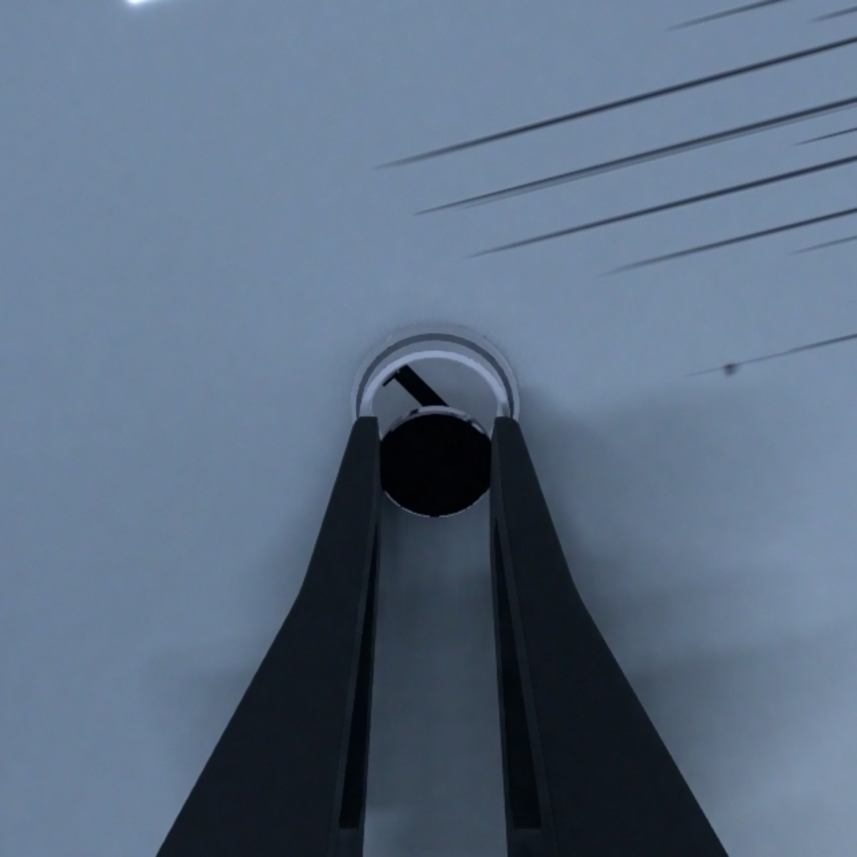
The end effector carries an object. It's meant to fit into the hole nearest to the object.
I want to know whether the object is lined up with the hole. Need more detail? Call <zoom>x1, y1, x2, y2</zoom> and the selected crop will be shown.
<zoom>320, 300, 630, 610</zoom>
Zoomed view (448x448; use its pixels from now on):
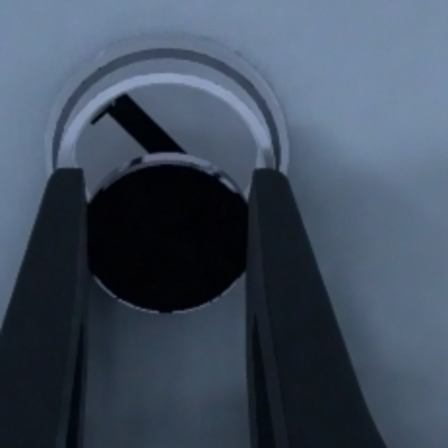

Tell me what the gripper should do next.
Shift the object 5.8 mm nearer to the camera. Then push it straight in.

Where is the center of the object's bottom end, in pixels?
(167, 227)

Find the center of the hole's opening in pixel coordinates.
(166, 175)

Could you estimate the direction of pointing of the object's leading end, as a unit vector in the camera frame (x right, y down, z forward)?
[0.00, -0.42, 0.91]

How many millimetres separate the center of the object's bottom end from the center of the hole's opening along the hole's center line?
2.0 mm

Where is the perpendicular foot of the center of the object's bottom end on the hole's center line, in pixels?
(166, 182)

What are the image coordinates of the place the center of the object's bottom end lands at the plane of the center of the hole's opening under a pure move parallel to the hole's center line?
(167, 220)
